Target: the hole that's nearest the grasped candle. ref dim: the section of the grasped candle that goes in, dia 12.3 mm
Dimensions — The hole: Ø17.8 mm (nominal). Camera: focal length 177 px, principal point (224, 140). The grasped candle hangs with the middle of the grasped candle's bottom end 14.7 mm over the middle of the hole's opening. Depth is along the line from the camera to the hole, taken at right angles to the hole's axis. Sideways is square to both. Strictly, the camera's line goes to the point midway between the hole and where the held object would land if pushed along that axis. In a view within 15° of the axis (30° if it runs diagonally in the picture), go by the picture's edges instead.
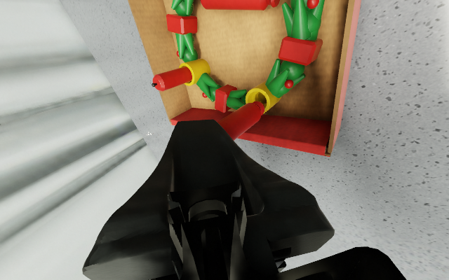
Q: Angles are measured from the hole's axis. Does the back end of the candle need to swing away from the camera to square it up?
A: No

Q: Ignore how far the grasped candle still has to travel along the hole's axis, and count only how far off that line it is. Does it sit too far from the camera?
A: No.

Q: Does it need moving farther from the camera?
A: Yes.

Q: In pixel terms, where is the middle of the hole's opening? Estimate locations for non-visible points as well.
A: (257, 101)

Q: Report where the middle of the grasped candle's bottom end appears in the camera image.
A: (258, 107)

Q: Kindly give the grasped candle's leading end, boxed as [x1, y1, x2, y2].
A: [252, 100, 265, 114]

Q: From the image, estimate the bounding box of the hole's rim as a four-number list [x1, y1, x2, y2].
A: [247, 91, 266, 111]

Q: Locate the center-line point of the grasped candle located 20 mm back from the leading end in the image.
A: (244, 118)

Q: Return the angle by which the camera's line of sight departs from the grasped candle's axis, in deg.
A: 38

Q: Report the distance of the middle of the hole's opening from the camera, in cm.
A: 16.2 cm

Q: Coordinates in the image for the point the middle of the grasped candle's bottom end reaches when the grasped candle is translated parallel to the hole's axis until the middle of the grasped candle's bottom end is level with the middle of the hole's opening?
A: (266, 101)

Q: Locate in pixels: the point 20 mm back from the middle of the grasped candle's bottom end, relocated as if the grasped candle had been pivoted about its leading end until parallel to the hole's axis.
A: (245, 117)
